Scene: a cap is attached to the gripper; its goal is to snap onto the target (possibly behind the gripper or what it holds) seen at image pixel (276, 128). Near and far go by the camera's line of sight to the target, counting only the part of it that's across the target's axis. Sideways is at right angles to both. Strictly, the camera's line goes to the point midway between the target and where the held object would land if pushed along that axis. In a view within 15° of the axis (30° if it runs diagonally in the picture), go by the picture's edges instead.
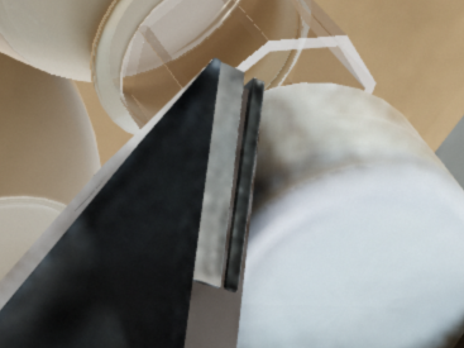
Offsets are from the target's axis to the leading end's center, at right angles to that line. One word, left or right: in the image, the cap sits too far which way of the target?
left
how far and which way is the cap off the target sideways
4 mm left
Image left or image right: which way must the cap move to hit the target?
Image right
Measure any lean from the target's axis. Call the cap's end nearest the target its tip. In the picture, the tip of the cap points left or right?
right
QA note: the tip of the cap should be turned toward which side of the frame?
Left
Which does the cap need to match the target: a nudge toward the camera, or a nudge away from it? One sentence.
It needs a nudge toward the camera.
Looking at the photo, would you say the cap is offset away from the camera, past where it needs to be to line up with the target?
Yes
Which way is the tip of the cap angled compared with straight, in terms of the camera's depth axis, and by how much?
Away from the camera, 21°
